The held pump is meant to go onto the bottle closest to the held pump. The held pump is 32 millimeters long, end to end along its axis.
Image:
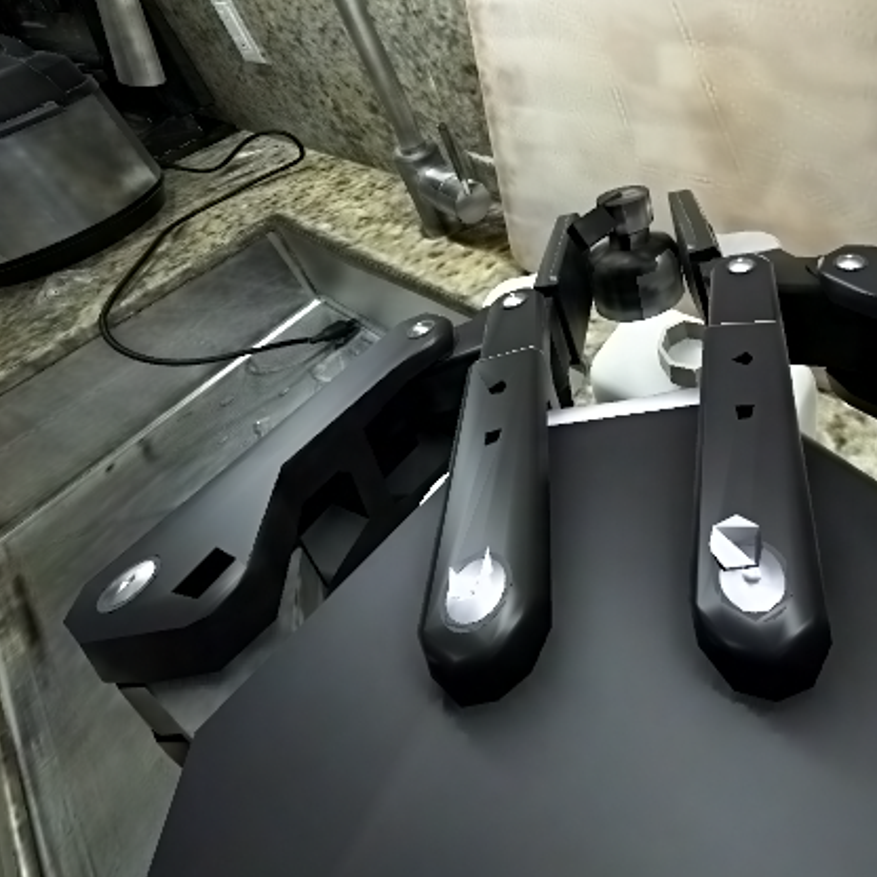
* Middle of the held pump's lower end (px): (640, 297)
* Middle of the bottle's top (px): (689, 341)
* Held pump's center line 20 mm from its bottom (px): (628, 231)
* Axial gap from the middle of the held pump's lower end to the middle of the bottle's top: 24.9 mm
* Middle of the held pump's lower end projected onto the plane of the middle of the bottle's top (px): (651, 355)
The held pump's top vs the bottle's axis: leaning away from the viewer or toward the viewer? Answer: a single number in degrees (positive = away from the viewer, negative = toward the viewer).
15.8
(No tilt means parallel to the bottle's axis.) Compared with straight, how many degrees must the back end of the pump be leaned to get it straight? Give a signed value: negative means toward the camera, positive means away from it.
-15.8°
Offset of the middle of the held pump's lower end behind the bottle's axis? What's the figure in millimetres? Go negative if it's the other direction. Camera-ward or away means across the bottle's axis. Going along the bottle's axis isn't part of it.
-3.2
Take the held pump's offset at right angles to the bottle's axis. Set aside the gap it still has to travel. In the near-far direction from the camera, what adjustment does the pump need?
Move it farther from the camera.
